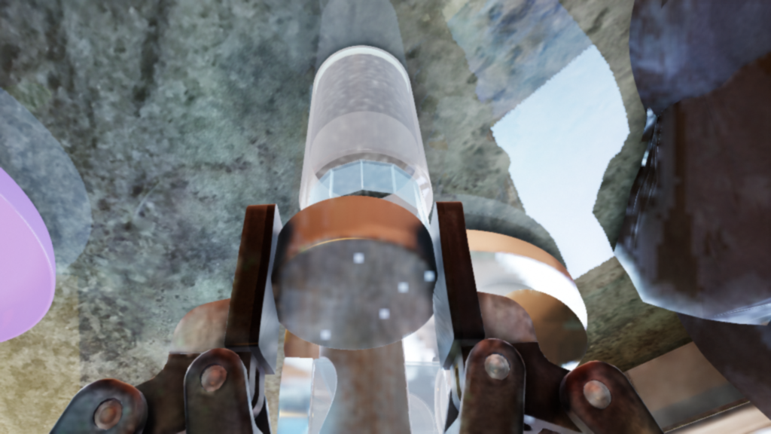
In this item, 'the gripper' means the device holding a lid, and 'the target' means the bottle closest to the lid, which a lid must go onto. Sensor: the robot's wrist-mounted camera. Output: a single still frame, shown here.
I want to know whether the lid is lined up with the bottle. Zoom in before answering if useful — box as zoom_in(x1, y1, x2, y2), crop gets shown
zoom_in(240, 110, 500, 370)
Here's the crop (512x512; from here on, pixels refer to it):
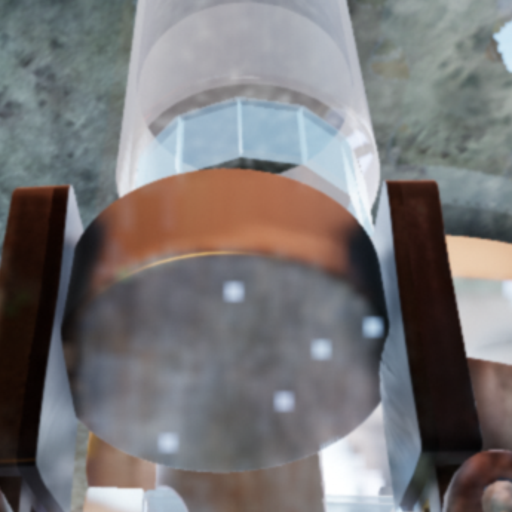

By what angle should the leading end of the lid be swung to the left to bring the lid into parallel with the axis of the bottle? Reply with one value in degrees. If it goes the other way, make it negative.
0

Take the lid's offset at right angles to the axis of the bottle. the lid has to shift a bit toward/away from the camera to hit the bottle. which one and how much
away, 3 mm

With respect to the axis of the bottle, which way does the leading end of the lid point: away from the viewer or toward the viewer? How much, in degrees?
2° away

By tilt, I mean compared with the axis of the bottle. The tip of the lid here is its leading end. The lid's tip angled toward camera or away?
away

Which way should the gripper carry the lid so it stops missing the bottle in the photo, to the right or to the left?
It should carry it to the right.

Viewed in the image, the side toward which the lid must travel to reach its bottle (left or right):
Right

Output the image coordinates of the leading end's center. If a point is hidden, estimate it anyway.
[225, 288]

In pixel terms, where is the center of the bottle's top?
[251, 245]

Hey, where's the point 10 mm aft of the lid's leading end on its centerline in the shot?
[226, 343]

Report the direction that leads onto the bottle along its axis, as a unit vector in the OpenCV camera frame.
[-0.06, -0.67, 0.74]

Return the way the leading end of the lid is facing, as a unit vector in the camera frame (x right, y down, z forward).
[-0.06, -0.65, 0.76]

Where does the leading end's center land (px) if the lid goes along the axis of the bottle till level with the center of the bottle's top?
[225, 230]

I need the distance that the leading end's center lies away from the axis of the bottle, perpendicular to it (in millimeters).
5
